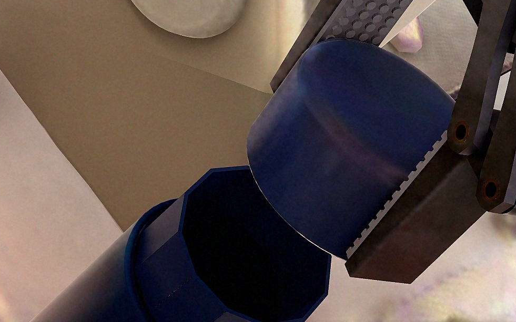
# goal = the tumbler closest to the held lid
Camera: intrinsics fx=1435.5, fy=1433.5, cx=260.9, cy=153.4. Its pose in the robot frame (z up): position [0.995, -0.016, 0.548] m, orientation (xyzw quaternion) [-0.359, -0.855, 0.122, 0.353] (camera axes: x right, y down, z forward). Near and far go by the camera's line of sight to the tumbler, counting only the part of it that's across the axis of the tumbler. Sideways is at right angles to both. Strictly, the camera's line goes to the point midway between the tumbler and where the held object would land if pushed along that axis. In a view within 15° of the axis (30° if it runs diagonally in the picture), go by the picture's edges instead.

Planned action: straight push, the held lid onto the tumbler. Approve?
Not yet. Swing the held lid's back end 11 degrees toward the bottom of the picture and 11 degrees nearer to the camera, pivoting on its leading end. Move the held lid 2 mm toward the top of the picture and 3 mm nearer to the camera. Then slide it straight on.
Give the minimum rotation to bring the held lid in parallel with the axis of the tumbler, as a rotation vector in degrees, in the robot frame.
[-9, 12, 0]
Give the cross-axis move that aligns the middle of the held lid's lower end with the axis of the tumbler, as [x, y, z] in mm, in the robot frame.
[2.5, -2.4, 0.0]
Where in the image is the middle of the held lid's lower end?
(338,187)
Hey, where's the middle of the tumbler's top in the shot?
(257,244)
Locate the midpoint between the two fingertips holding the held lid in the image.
(331,187)
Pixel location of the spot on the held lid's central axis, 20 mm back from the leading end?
(372,143)
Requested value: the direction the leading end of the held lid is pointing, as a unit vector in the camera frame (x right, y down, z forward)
[-0.49, 0.67, 0.56]
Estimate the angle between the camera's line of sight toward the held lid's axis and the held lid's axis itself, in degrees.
57
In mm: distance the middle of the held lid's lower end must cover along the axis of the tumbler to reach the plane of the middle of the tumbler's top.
43 mm
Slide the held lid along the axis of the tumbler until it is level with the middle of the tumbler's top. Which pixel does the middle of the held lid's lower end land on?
(266,245)
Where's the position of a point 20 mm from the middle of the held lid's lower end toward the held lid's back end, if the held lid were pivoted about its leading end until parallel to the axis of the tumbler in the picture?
(375,157)
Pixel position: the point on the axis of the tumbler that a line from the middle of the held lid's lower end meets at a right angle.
(329,186)
